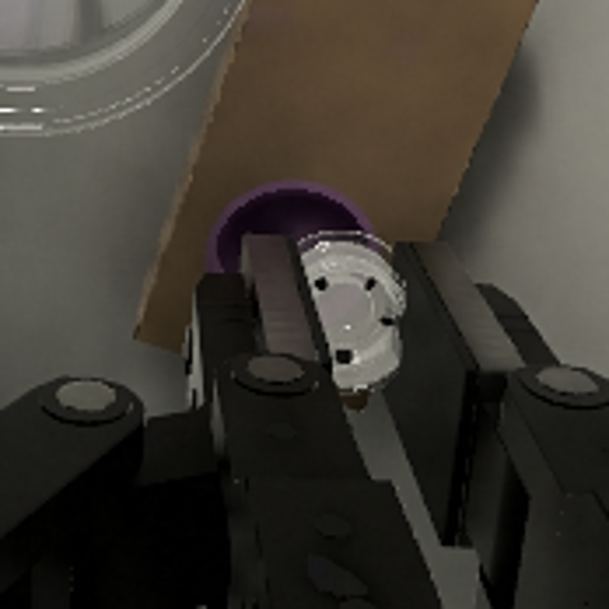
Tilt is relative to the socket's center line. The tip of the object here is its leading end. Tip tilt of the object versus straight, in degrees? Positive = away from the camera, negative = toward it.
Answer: +6°

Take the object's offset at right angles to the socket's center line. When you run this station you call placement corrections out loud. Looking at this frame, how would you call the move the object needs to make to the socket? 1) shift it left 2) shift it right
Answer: 1

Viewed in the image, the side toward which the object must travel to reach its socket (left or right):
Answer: Left

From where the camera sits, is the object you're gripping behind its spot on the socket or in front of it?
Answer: Behind
